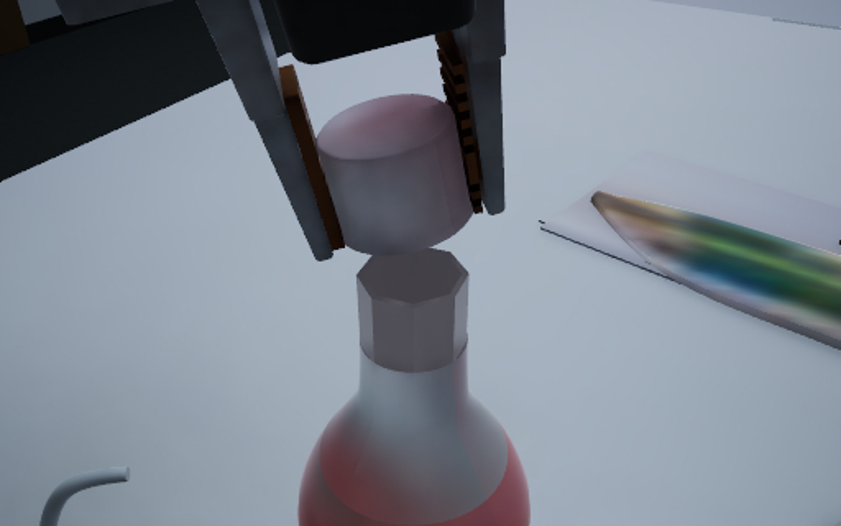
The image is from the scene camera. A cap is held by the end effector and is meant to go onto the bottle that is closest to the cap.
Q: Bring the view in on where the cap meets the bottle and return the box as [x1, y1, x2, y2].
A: [280, 90, 560, 370]
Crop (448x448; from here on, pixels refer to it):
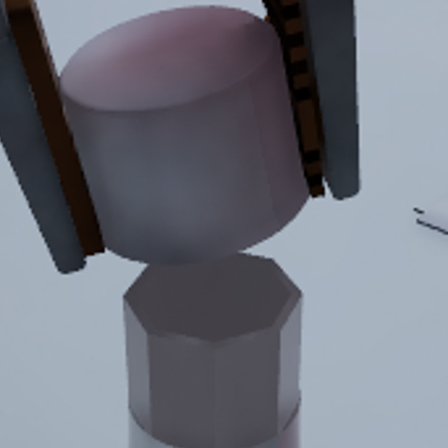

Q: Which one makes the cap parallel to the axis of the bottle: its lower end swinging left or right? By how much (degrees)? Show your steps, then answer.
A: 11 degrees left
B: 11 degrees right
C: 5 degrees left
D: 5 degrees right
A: Lower end at (200, 197)
20 mm back along its center line: (170, 69)
If it were straight, that would be at (198, 64)
The difference has a component of 27.9 px left
At about 7.61 px/mm, that's 27.9 / 7.61 = 3.7 mm
Its top leans asin(3.7 / 20) = 11° that way, so its lower end points right
Answer: A

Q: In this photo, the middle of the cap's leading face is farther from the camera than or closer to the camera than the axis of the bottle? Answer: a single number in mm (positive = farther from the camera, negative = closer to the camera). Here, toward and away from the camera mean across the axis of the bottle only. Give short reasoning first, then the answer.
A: Lower end at (200, 197), bottle at (213, 294)
Gap along the axis ≈ 8.4 mm
Pushed straight on, it lands at (201, 247)
Its miss has a component of 47.1 px farther from the camera
Scale that way ≈ 3.96 px/mm
Offset = 47.1 / 3.96 = 11.9 mm
Answer: 11.9

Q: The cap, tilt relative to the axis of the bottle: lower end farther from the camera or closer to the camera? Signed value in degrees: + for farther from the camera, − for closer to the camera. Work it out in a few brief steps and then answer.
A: If it were straight, the cap would be seen about 60° from end-on
It's seen about 58° from end-on
Its top leans 60 - 58 = 2° closer to the camera, so its lower end points farther from the camera
Answer: 2

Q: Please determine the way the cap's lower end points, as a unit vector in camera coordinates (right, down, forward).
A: [0.19, 0.79, 0.58]

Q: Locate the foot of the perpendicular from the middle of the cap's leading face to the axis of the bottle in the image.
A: (212, 242)
